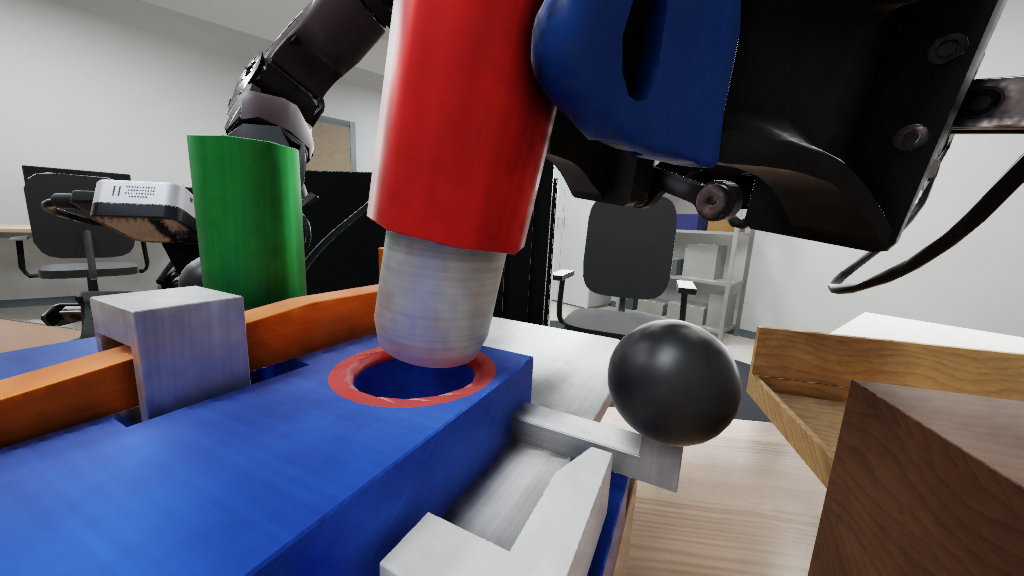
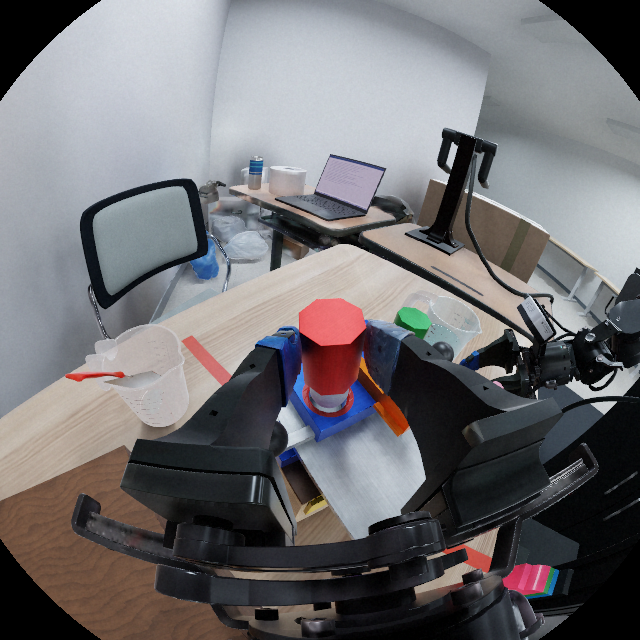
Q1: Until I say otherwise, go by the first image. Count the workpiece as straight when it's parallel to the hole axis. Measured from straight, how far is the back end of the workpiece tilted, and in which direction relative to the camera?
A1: 7°, toward the camera

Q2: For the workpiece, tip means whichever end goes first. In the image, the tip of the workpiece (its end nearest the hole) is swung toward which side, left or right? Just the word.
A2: left

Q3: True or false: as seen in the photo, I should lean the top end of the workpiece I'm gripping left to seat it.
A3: True

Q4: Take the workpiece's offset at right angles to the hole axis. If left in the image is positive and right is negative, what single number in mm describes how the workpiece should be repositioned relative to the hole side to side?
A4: +2.6 mm
